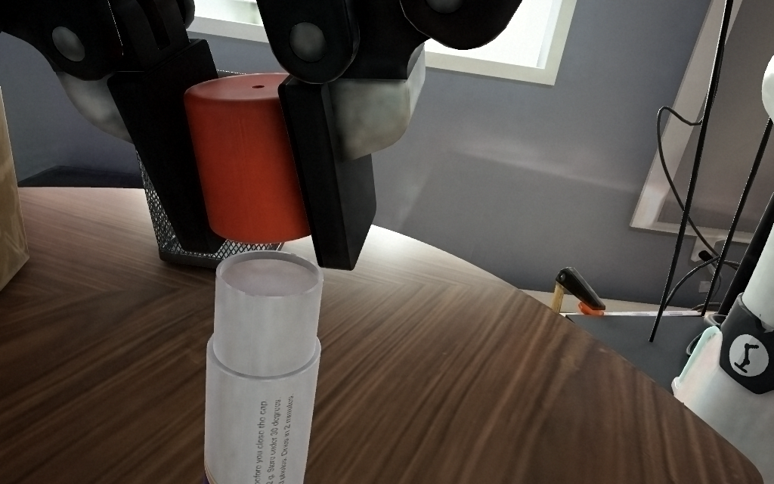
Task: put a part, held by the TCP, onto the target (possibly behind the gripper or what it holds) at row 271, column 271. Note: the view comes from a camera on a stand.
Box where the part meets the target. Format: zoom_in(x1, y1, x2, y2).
zoom_in(60, 50, 400, 390)
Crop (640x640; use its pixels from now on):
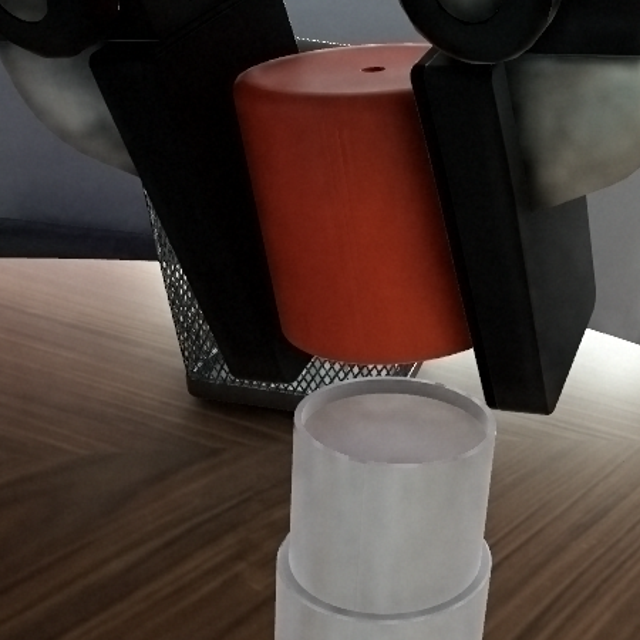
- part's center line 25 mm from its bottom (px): (374, 77)
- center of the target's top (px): (398, 417)
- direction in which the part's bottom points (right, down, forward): [0.02, 0.87, 0.49]
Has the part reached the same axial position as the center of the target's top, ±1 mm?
no
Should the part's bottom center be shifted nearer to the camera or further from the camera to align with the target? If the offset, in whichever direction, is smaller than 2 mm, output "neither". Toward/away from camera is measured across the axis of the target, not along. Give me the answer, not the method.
neither
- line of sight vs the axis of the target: 62.9°
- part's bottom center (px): (407, 307)
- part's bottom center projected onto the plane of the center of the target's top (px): (398, 418)
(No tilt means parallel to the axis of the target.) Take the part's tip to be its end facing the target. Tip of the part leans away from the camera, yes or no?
Yes
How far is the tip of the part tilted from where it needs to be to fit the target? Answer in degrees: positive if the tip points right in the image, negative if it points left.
+10.9°
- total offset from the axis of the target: 0.4 mm
